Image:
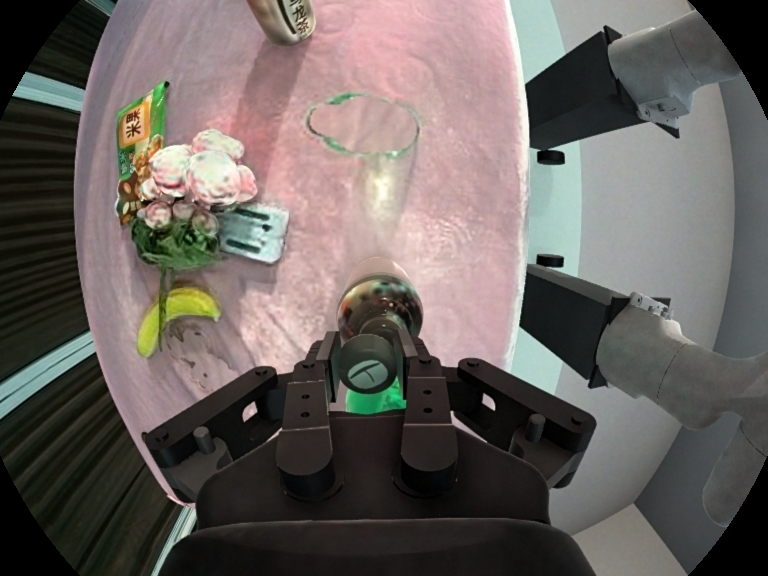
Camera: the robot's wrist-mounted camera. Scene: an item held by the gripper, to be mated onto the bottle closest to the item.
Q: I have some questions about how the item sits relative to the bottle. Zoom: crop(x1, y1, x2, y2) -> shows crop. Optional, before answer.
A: crop(310, 310, 410, 410)
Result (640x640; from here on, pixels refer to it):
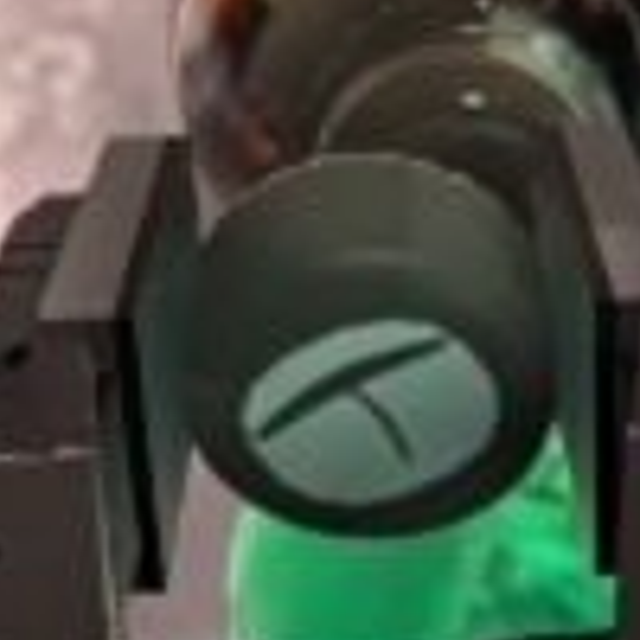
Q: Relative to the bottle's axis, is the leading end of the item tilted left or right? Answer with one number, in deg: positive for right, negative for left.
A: 0
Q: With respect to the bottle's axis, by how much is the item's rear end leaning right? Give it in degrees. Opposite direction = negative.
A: 0
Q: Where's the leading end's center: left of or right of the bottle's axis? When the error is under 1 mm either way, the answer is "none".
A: left
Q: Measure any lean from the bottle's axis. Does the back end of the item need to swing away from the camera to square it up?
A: No
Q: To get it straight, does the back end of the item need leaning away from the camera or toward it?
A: Toward the camera
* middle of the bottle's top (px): (458, 222)
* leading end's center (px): (369, 296)
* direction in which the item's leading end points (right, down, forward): [-0.06, -0.38, 0.92]
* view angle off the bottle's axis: 25 degrees
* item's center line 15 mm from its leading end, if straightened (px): (370, 387)
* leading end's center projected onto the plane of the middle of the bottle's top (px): (368, 230)
